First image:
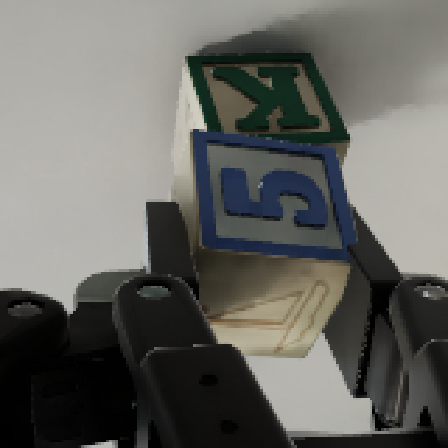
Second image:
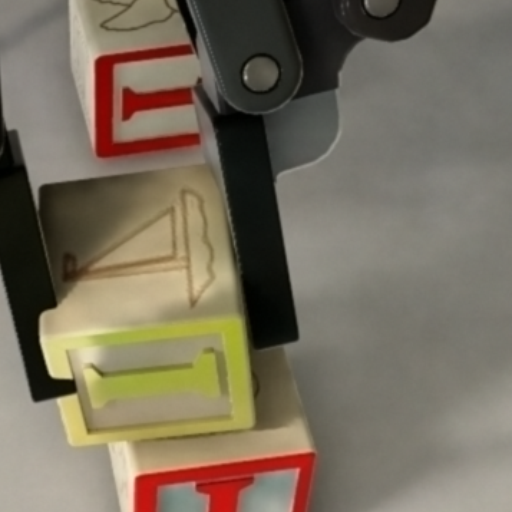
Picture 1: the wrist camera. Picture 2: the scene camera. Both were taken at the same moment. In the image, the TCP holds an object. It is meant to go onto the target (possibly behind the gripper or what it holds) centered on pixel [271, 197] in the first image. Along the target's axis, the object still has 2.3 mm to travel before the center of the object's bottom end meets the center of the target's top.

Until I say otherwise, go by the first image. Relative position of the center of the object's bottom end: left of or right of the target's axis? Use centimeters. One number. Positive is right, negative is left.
-0.5
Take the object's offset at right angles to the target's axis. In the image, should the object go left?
No
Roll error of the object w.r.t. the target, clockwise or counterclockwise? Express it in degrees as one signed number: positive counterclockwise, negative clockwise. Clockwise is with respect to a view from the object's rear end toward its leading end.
-7
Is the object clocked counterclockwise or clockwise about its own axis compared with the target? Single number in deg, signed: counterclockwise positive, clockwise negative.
-7
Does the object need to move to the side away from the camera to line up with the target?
Yes
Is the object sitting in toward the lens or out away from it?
in
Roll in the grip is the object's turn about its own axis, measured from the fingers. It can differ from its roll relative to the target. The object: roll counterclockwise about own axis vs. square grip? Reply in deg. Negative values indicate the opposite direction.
-8
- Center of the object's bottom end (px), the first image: (243, 191)
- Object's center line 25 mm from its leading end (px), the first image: (255, 291)
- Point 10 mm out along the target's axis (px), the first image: (283, 233)
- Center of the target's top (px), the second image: (206, 386)
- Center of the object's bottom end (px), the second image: (156, 359)
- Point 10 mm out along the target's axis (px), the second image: (209, 348)
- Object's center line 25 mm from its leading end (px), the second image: (138, 264)
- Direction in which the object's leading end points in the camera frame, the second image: [0.16, 0.66, 0.74]
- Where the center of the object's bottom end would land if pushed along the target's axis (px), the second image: (155, 368)
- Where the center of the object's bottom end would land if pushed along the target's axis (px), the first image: (240, 182)
